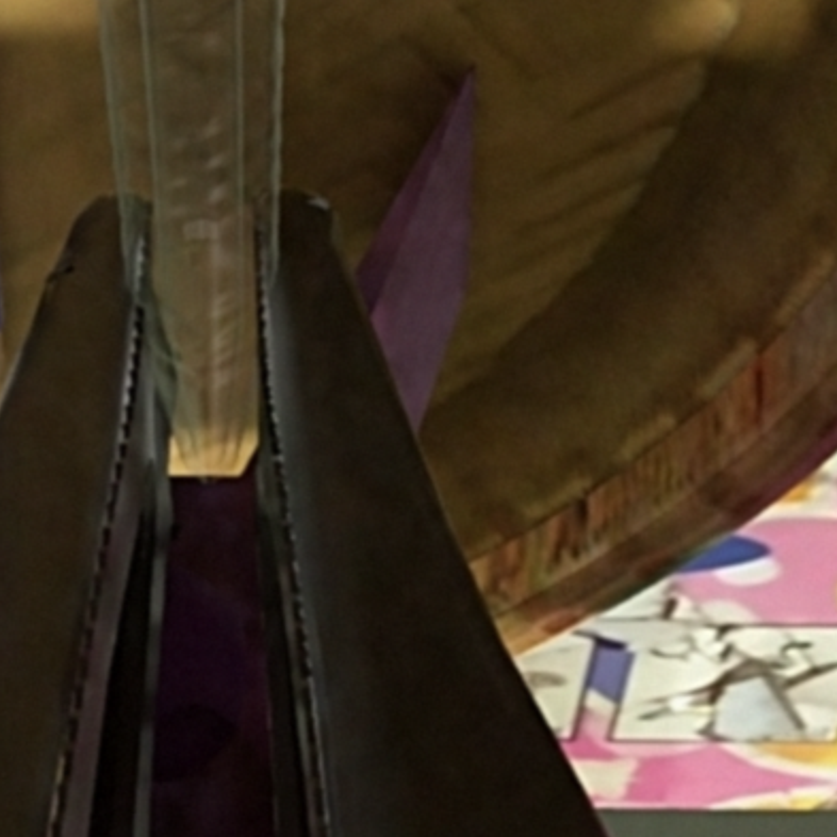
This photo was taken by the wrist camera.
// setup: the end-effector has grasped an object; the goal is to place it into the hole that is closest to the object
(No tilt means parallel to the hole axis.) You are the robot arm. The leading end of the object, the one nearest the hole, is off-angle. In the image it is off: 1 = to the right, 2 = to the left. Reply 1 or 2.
2
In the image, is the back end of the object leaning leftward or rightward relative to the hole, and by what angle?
Rightward, 3.3°
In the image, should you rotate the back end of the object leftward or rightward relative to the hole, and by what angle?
Leftward, 3.3°
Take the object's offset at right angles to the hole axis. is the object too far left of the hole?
no
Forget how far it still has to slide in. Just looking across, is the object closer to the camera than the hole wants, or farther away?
farther away
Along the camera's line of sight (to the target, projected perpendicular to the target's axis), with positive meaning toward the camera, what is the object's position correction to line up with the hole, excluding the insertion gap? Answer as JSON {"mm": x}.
{"mm": 8.2}
